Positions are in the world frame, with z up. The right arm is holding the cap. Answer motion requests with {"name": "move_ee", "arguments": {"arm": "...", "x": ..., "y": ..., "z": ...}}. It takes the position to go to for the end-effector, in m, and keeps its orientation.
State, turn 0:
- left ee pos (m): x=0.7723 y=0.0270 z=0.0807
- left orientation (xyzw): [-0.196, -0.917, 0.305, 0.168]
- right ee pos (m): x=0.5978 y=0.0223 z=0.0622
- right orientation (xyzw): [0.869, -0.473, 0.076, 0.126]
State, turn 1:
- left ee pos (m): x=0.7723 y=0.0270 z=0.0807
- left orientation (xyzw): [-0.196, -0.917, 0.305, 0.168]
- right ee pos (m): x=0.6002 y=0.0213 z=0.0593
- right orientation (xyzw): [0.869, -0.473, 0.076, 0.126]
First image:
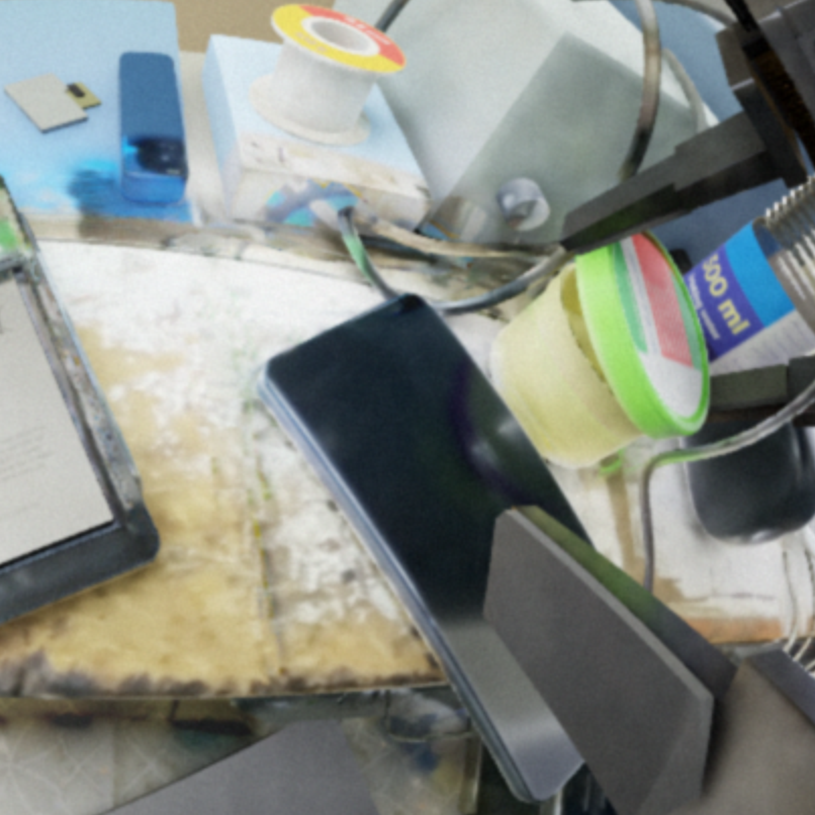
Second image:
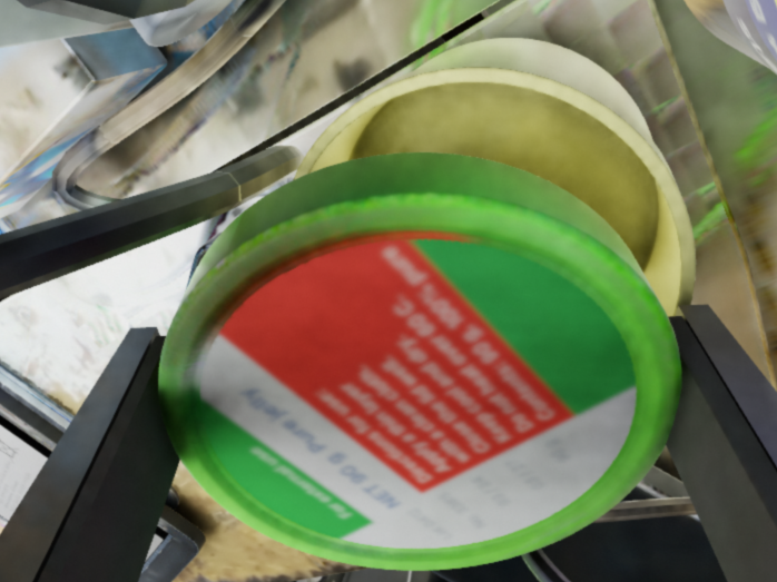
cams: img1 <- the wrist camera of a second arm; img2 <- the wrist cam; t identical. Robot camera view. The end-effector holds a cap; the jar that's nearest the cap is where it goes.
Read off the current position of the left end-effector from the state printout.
x=0.7723 y=0.0270 z=0.0807

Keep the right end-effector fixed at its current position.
{"name": "move_ee", "arguments": {"arm": "right", "x": 0.6002, "y": 0.0213, "z": 0.0593}}
